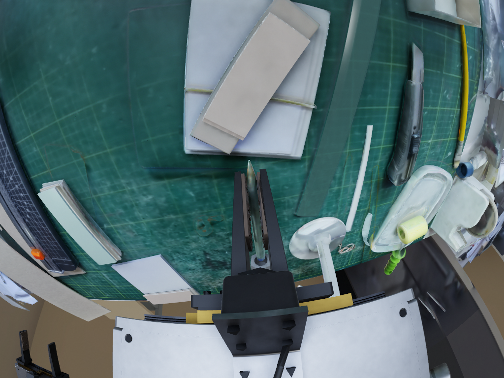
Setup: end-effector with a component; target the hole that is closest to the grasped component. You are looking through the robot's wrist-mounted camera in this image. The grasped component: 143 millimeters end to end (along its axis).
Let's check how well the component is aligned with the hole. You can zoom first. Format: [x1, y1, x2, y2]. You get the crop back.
[210, 200, 310, 300]
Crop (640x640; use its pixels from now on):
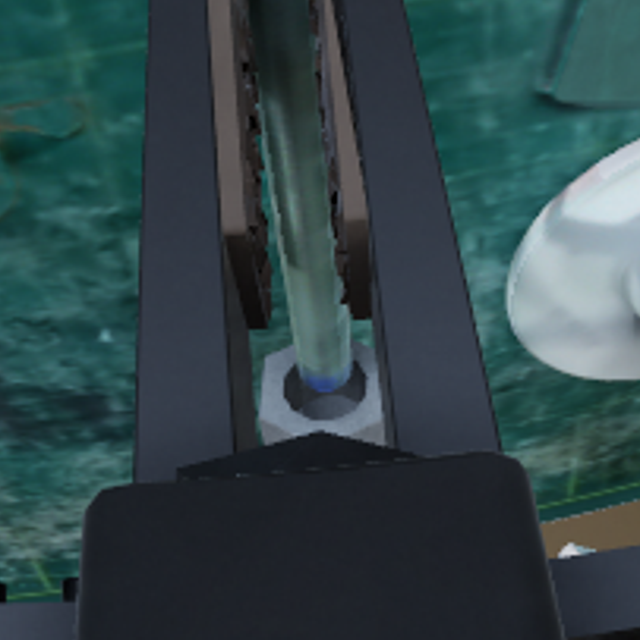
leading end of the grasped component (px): (325, 370)
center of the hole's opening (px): (325, 385)
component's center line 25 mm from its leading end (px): (317, 309)
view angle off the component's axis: 24°
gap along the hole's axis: 0.12 cm
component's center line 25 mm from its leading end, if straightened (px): (314, 285)
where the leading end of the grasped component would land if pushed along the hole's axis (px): (326, 374)

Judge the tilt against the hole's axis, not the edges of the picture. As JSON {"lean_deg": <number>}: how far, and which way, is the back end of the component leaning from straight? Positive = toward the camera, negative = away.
{"lean_deg": 11}

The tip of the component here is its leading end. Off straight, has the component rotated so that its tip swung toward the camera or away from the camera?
Away from the camera

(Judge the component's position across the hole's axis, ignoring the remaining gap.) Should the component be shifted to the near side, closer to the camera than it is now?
Yes

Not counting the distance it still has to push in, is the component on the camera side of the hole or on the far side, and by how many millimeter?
On the far side, 2.5 mm.
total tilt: 11°
